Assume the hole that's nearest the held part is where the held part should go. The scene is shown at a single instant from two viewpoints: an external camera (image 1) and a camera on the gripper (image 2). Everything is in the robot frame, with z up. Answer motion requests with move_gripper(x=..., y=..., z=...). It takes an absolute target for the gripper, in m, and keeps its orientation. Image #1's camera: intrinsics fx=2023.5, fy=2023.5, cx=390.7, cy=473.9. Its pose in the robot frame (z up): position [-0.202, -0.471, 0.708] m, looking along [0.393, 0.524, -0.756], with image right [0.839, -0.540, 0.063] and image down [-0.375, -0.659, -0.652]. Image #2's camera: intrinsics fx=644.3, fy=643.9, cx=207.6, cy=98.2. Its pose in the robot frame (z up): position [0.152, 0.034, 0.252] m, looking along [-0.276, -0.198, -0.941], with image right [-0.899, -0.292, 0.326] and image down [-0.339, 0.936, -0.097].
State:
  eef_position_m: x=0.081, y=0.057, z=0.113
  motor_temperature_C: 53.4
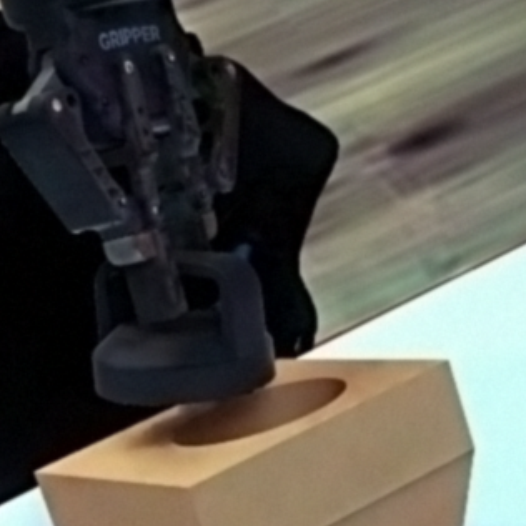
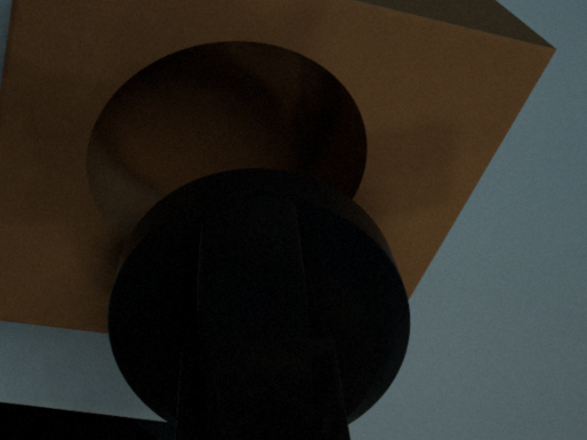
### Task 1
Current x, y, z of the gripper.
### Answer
x=0.081, y=0.057, z=0.113
